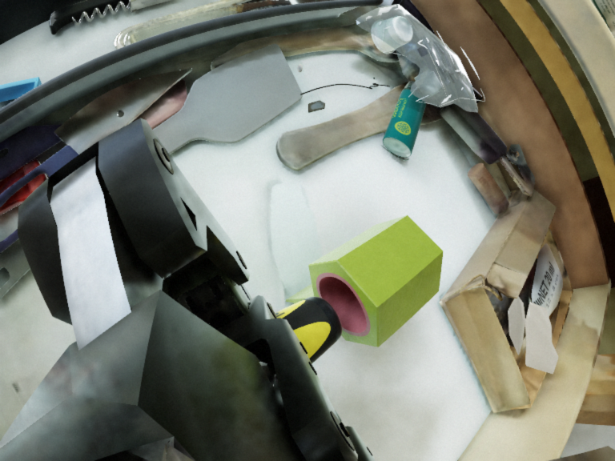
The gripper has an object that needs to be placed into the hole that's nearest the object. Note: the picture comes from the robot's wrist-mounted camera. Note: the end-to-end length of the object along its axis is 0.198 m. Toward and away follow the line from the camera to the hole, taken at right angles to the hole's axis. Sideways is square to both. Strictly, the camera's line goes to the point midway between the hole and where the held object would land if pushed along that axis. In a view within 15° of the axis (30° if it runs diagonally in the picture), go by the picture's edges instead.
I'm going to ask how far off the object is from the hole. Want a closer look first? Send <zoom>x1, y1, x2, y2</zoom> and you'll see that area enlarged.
<zoom>270, 240, 390, 360</zoom>
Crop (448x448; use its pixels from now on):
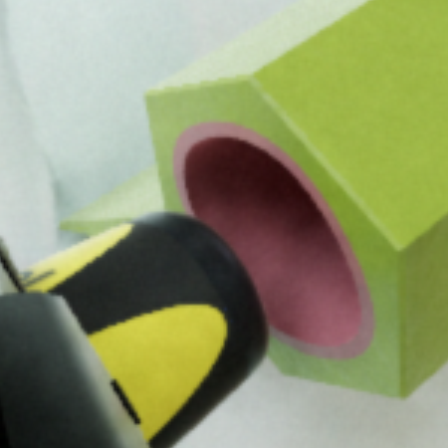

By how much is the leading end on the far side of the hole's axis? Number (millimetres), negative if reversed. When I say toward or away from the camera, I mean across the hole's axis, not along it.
10
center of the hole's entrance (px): [267, 244]
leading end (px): [224, 274]
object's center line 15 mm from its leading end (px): [127, 339]
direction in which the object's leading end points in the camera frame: [0.78, -0.40, 0.48]
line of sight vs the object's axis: 66°
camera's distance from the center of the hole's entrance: 13.8 cm
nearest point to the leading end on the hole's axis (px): [253, 254]
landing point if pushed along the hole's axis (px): [238, 264]
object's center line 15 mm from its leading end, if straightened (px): [128, 340]
